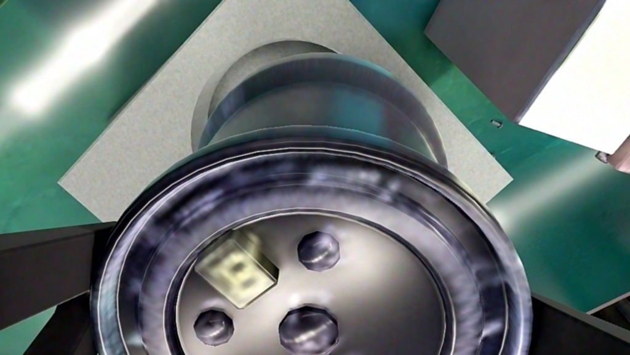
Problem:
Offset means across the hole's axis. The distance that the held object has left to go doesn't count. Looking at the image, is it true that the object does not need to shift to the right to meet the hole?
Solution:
Yes
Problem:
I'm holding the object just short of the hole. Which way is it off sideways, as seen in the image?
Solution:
Right.
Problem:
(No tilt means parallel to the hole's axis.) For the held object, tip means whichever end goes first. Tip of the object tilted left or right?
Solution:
Right
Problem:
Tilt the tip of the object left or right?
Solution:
Left
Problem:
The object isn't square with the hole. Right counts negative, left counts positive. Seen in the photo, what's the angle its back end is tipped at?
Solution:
2.1°
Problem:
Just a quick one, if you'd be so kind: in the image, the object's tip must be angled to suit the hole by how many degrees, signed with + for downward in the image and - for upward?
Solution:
+9.8°
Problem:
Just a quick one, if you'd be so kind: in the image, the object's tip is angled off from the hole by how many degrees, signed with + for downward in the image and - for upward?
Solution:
-9.8°
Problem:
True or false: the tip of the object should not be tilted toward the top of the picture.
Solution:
True
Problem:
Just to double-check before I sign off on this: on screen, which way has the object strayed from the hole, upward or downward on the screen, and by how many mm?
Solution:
Downward, 3.7 mm
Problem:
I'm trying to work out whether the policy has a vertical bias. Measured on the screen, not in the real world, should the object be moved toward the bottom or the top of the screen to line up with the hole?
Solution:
Top
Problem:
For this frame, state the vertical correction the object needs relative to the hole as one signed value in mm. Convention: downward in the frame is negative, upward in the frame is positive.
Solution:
+3.7 mm
